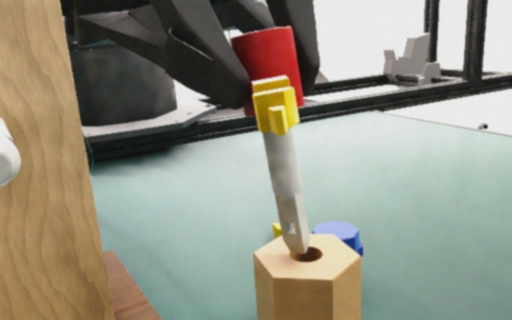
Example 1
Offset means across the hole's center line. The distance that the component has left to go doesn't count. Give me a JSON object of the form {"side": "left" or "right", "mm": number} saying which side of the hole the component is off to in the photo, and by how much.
{"side": "left", "mm": 2.4}
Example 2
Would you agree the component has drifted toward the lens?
Yes
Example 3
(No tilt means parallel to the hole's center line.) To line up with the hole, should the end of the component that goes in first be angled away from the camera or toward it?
away
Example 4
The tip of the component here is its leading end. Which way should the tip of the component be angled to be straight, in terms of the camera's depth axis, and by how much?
Away from the camera, 5°
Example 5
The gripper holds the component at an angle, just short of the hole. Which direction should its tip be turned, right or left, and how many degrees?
Left, 7 degrees
